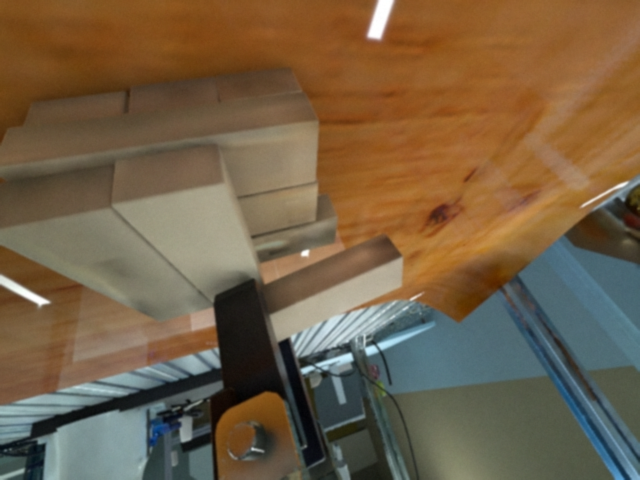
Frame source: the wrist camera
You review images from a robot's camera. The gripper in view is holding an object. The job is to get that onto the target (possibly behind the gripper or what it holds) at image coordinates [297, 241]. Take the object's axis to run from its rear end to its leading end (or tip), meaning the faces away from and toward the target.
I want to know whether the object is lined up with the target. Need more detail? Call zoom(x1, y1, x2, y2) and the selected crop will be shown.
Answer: zoom(120, 110, 420, 410)
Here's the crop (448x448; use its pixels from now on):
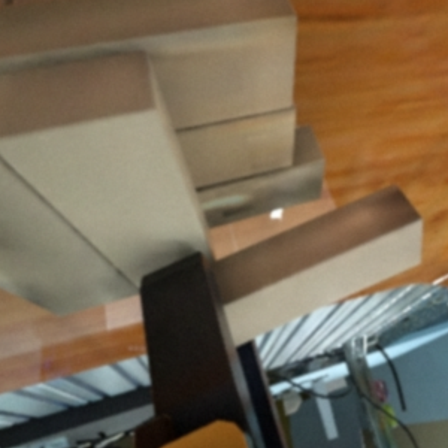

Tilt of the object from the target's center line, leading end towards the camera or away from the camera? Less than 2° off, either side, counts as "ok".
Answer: away

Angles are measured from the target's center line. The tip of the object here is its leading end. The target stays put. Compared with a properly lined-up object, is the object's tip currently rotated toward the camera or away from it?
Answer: The tip is rotated 14.0° away from the camera.

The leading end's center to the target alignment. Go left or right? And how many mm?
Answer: left, 0.5 mm

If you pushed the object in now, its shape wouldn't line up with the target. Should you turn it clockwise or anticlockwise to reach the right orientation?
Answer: Turn it clockwise.

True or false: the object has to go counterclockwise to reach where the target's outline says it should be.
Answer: False.

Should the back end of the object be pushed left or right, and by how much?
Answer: Left, 3.7°

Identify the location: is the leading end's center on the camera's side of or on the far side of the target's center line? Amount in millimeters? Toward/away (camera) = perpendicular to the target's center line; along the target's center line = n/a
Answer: far side, 4.1 mm

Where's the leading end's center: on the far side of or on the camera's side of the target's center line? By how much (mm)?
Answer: far side, 4.1 mm

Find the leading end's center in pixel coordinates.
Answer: (285, 255)

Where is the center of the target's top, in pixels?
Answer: (265, 196)

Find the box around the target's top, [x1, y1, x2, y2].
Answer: [193, 159, 327, 230]

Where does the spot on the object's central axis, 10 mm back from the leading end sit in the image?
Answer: (296, 282)

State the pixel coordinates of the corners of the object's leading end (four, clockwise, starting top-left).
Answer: (148, 288), (395, 181), (397, 229), (186, 322)

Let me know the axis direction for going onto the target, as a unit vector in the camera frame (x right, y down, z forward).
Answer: [-0.30, -0.83, 0.47]

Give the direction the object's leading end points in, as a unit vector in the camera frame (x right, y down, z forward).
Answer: [-0.34, -0.67, 0.66]

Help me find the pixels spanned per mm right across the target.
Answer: 3.2

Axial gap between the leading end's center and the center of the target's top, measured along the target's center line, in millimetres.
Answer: 19.3 mm

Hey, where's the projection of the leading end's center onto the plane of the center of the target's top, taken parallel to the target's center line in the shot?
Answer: (268, 202)
